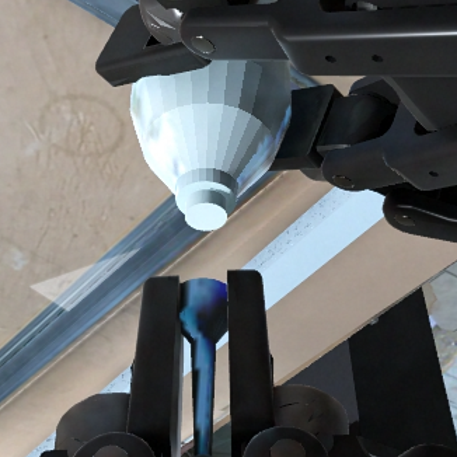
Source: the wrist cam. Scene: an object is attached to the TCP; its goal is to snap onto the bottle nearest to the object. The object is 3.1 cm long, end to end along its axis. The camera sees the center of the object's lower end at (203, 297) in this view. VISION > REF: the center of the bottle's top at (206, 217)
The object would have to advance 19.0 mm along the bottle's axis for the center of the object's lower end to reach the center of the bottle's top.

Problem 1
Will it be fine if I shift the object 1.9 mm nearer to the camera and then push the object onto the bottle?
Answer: Yes. It's already straight, so go ahead.
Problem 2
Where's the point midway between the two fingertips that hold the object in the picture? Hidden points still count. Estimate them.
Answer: (204, 312)
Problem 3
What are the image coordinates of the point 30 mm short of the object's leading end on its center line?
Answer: (200, 448)
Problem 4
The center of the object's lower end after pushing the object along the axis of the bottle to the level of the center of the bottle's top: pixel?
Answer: (204, 223)
